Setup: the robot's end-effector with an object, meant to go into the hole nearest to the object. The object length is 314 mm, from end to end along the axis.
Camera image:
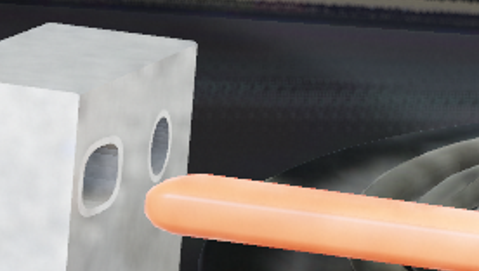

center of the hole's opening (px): (100, 175)
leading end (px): (156, 199)
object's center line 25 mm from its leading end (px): (301, 219)
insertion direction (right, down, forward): [-0.95, -0.12, 0.30]
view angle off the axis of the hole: 72°
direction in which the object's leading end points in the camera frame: [-0.90, -0.10, 0.43]
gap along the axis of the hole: 11.8 mm
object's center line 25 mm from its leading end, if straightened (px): (308, 221)

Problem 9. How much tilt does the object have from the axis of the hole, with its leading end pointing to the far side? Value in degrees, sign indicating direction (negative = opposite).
8

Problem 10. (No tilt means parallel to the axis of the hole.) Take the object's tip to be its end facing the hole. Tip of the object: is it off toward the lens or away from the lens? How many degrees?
Away from the lens, 8°

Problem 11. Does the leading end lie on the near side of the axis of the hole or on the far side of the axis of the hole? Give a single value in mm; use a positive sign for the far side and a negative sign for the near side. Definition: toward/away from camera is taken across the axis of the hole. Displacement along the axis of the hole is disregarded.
-7.1

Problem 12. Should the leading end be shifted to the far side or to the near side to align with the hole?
far side
